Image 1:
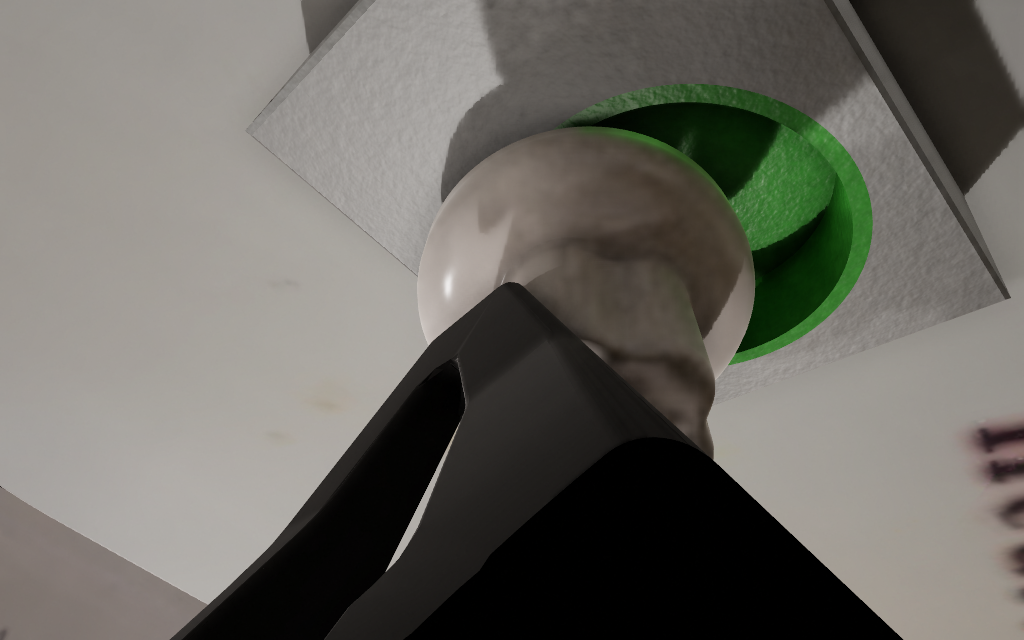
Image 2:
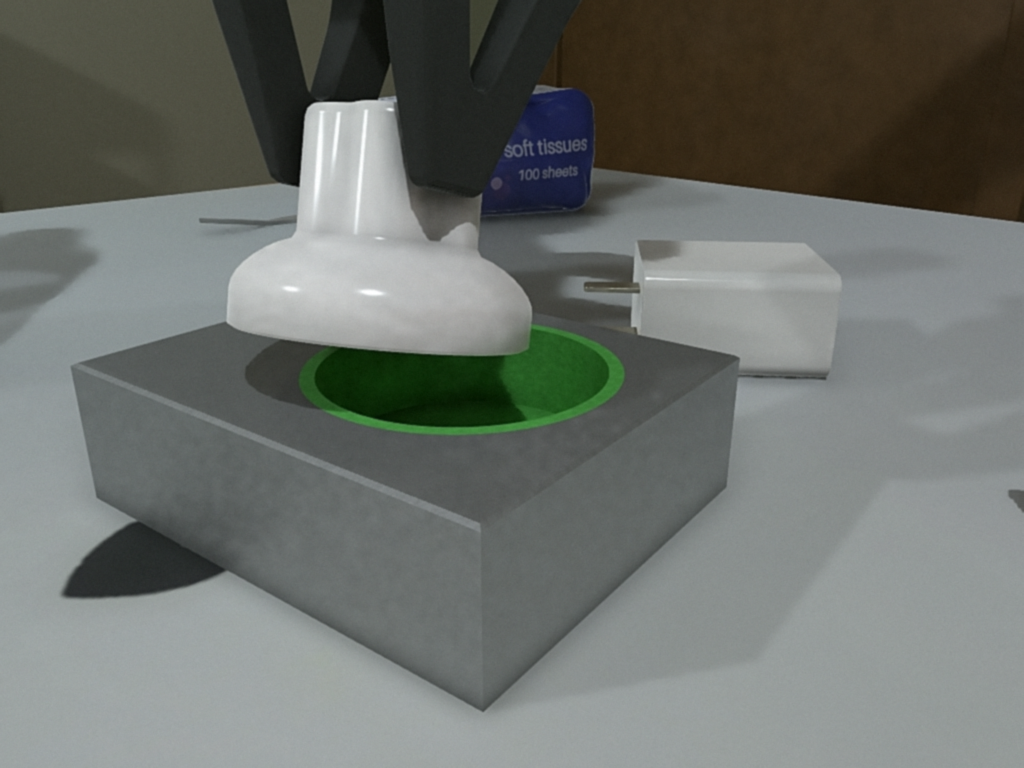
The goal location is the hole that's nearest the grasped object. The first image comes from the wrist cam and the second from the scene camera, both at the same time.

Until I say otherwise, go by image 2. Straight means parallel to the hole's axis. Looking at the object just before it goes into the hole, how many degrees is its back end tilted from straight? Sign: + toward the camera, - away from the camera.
-14°
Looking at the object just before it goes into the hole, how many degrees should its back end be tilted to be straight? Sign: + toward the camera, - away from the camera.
+14°
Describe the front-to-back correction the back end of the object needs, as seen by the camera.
Leaning toward the camera
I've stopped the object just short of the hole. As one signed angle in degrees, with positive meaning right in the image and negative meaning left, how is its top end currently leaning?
7°
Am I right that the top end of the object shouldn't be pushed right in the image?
Yes
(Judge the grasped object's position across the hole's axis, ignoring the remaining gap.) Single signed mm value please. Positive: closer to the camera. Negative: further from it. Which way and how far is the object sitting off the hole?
3.2
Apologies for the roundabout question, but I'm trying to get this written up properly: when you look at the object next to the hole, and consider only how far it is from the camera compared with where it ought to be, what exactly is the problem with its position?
It's too close to the camera
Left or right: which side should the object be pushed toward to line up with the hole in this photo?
right
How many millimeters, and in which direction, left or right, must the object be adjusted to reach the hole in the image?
13.9 mm, right
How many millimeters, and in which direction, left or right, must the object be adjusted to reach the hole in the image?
13.9 mm, right
